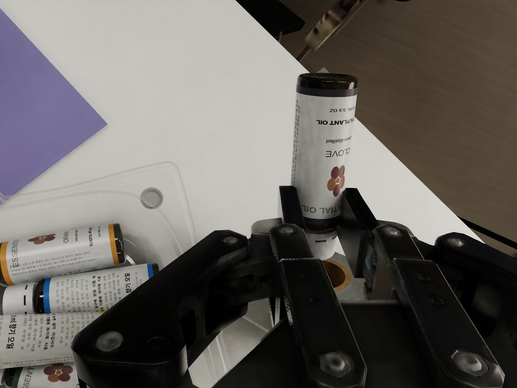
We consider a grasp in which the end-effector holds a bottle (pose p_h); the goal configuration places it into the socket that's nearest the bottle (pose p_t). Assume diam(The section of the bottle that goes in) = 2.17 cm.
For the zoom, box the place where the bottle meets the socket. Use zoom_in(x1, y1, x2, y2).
zoom_in(190, 108, 470, 388)
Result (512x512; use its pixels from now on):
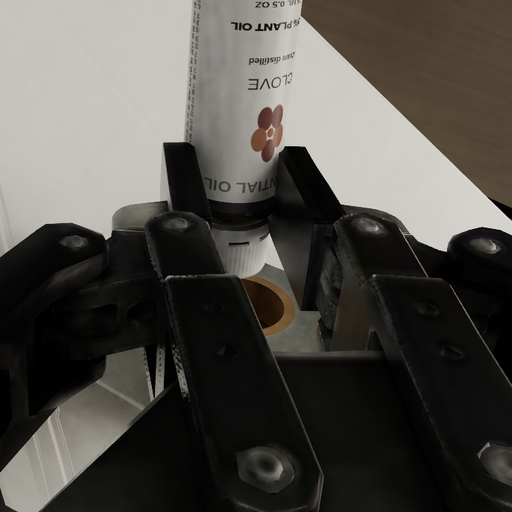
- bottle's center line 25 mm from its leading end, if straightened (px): [232, 169]
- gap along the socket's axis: 18 mm
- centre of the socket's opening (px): [239, 302]
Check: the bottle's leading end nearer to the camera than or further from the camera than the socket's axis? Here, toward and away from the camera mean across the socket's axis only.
nearer
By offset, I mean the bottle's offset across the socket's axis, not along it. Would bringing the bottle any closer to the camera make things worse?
Yes
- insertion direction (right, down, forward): [-0.04, 0.92, 0.40]
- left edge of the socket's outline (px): [195, 296]
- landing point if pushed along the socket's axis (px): [216, 317]
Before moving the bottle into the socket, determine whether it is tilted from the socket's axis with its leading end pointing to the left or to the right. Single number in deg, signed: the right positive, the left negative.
1
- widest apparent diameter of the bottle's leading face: 84 px
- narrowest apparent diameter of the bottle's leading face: 43 px
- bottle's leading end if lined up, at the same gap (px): [246, 245]
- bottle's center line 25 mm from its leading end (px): [230, 169]
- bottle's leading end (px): [223, 258]
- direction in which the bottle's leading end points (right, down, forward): [-0.02, 0.92, 0.39]
